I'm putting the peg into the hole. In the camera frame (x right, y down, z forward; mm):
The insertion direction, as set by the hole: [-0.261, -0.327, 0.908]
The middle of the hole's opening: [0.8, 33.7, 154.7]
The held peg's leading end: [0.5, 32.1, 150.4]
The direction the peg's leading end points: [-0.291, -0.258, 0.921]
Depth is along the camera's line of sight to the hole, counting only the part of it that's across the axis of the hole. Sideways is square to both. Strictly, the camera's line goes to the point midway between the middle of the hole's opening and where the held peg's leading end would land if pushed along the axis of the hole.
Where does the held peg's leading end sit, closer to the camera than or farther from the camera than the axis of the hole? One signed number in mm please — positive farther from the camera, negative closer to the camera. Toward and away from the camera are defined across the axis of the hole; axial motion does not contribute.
-3
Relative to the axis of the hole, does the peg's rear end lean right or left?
right
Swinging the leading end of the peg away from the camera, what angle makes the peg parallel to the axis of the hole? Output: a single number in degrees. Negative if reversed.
-3
